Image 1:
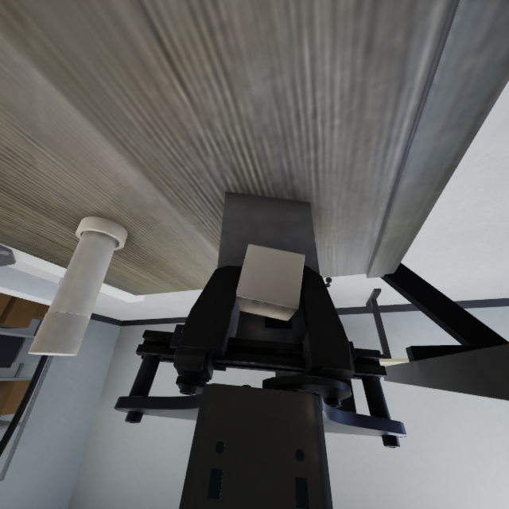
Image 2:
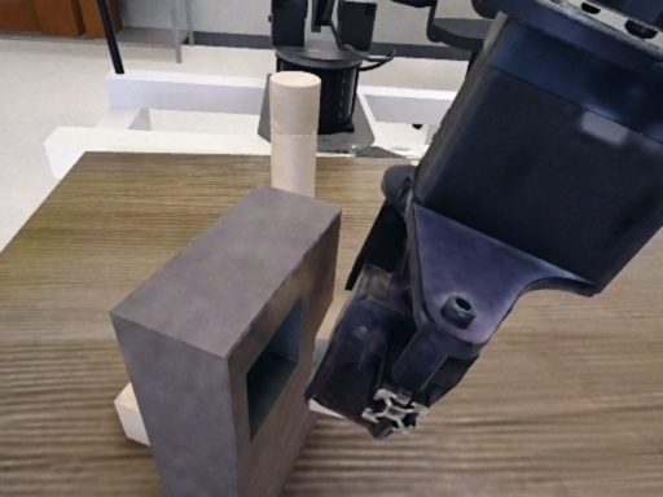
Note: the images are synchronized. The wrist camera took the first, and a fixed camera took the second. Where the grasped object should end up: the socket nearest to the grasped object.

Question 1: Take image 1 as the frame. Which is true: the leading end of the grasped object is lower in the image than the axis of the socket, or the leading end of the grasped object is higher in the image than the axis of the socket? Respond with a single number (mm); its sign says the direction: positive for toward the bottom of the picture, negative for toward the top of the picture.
-3.5
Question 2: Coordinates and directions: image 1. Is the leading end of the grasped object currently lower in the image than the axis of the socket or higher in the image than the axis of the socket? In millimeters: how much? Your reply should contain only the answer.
Higher, 3.5 mm
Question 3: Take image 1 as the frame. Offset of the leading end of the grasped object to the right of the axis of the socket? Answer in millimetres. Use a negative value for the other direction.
-16.5
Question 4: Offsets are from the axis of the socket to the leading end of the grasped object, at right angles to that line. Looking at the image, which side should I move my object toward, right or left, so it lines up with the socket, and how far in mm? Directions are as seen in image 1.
Right, 16.5 mm
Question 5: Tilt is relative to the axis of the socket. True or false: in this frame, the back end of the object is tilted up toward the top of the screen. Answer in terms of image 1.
False
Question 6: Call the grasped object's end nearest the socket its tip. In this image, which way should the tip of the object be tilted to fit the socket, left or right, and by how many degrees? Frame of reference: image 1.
Left, 7.5 degrees
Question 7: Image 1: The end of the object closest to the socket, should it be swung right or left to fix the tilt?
It should be swung left.
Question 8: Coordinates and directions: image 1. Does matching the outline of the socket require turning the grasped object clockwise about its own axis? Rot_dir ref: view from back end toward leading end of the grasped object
No
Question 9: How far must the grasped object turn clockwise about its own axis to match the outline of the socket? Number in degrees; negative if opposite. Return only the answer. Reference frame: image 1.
-10.6
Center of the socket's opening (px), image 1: (289, 303)
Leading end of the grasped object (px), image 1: (267, 292)
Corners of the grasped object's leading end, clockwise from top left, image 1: (248, 266), (294, 275), (287, 321), (237, 310)
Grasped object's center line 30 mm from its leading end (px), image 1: (272, 274)
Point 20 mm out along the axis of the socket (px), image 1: (300, 293)
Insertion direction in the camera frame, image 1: [-0.16, 0.47, 0.87]
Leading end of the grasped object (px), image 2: (324, 345)
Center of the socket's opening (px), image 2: (276, 367)
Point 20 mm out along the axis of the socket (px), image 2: (339, 391)
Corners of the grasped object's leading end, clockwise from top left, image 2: (338, 286), (331, 352), (308, 410), (314, 336)
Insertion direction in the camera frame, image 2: [-0.92, -0.28, 0.26]
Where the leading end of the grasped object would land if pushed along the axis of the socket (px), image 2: (300, 336)
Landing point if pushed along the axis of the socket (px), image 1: (264, 296)
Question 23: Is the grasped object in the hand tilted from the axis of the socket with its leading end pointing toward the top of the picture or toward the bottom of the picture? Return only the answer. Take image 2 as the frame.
Down
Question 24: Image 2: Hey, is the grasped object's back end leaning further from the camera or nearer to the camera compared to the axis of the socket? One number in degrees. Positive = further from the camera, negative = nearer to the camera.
2.9
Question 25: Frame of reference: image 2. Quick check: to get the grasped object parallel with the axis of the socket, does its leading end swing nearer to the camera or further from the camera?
Further
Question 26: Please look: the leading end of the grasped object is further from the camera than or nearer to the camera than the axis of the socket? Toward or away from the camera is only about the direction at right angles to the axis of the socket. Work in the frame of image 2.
Further
